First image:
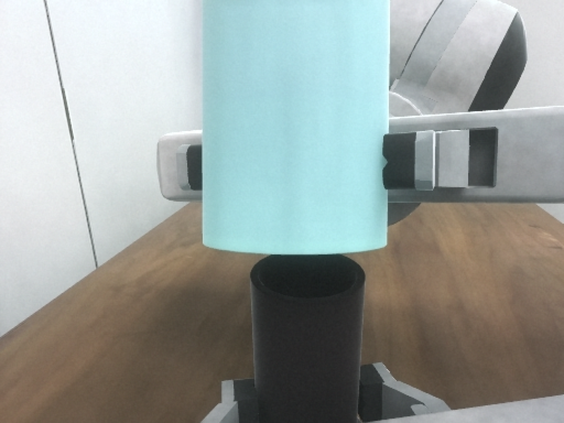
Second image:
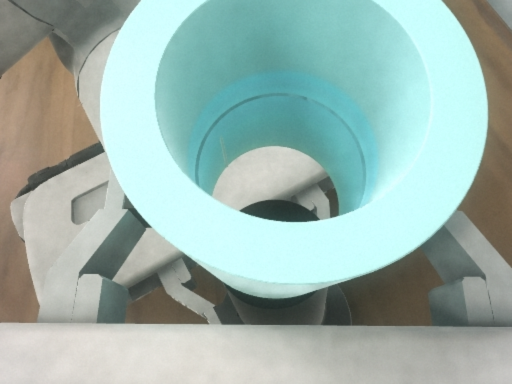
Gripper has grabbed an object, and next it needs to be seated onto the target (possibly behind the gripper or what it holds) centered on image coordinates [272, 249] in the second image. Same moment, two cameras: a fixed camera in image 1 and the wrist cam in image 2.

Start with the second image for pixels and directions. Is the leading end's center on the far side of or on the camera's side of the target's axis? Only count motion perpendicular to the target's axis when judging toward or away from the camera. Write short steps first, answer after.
The second image: leading end at [274, 205], target at [272, 249]
The first image: leading end at [294, 241], target at [307, 271]
Let g be the gap along the axis, d the offset away from the second image's camera, and s the offset to the right in the second image
s ≈ 2.5 mm
In the second image it looks 15.1 mm out along the axis: 0.4 g + 0.91 d - 0.02 s = 15.1
In the first image it looks 10.4 mm out along the axis: 0.89 g - 0.44 d + 0.11 s = 10.4
Solving: g = 16.1 mm, d = 9.6 mm
Final answer: far side
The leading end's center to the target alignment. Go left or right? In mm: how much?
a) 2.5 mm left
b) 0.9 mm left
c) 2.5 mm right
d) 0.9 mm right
a
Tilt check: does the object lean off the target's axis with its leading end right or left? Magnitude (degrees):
left, 3°
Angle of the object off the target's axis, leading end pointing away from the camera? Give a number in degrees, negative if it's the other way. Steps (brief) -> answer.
If it were straight, the object would be seen about 30° from end-on
It's seen about 14° from end-on
Its top leans 30 - 14 = 16° towards the camera, so its leading end points away from the camera
Final answer: 16
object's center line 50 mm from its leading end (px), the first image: [294, 99]
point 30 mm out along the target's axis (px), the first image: [307, 197]
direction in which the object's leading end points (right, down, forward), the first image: [0.00, 1.00, 0.04]
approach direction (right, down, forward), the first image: [0.02, 0.95, 0.32]
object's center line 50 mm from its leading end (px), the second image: [282, 153]
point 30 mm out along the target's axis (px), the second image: [267, 210]
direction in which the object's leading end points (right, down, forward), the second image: [0.01, 0.28, 0.96]
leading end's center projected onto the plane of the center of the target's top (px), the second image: [276, 226]
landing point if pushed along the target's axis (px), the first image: [294, 282]
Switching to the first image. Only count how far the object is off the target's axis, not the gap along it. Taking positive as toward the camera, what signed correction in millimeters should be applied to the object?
-8.6 mm
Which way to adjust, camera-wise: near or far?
Far.
